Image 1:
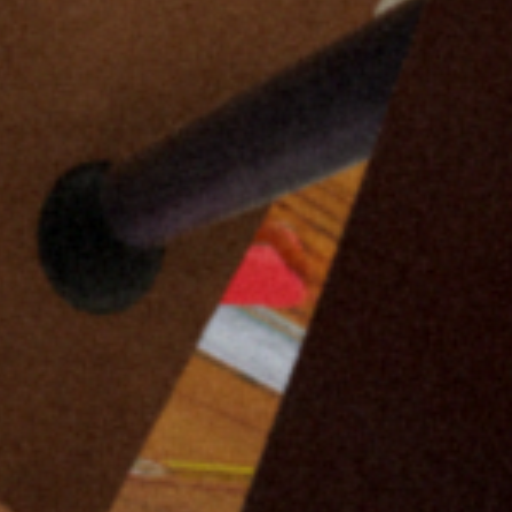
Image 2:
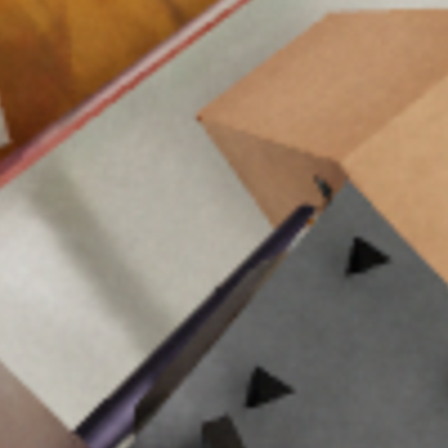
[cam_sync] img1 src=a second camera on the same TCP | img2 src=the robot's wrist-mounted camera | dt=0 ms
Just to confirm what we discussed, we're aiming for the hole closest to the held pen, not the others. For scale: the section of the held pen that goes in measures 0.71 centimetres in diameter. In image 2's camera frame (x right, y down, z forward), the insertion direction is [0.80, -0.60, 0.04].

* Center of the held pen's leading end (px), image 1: (136, 202)
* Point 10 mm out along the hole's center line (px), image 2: (286, 240)
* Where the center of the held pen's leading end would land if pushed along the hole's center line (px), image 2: (332, 202)
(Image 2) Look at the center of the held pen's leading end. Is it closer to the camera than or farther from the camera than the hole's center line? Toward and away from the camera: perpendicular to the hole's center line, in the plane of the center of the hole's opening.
Farther
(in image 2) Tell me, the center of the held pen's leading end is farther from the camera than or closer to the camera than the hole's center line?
Farther
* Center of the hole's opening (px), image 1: (103, 236)
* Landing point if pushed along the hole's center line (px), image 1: (112, 210)
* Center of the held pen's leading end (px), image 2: (318, 214)
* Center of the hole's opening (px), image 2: (335, 202)
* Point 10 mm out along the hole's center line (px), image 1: (188, 211)
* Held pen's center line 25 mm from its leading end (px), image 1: (327, 110)
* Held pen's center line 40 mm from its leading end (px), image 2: (143, 392)
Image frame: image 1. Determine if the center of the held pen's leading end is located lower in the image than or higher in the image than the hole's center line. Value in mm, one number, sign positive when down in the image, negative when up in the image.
-2
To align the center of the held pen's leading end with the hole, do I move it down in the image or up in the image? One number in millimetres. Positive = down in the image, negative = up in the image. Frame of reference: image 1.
2
